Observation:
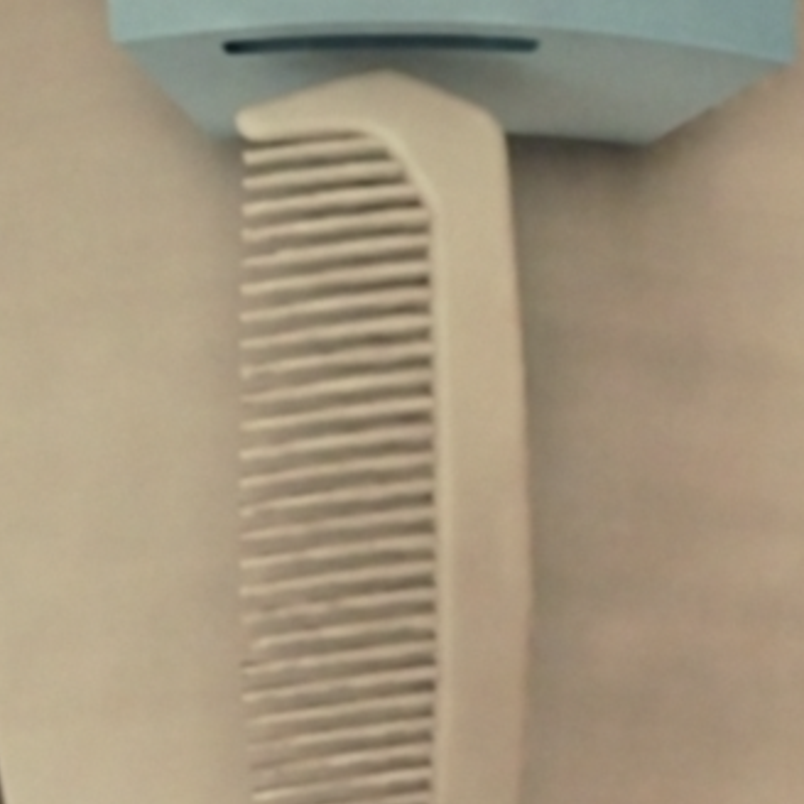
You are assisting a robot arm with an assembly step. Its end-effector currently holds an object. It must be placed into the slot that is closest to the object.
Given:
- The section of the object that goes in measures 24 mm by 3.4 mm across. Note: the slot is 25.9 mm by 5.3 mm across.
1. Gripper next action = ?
Tilt the object's back end 5° to the far side, pivoting on its leading end. Roll it 6° counterclockwise, as seen from its back end. Shift the object 2.8 mm to the near side. Then push it straight in.

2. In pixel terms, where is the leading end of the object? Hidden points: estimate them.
(380, 71)

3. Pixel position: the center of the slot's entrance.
(381, 41)

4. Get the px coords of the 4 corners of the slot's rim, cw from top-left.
(217, 42), (544, 39), (535, 53), (226, 55)

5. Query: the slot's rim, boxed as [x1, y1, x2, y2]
[217, 39, 544, 55]

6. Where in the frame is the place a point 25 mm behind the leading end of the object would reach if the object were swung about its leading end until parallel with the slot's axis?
(387, 324)

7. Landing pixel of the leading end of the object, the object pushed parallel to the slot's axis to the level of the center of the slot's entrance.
(380, 48)
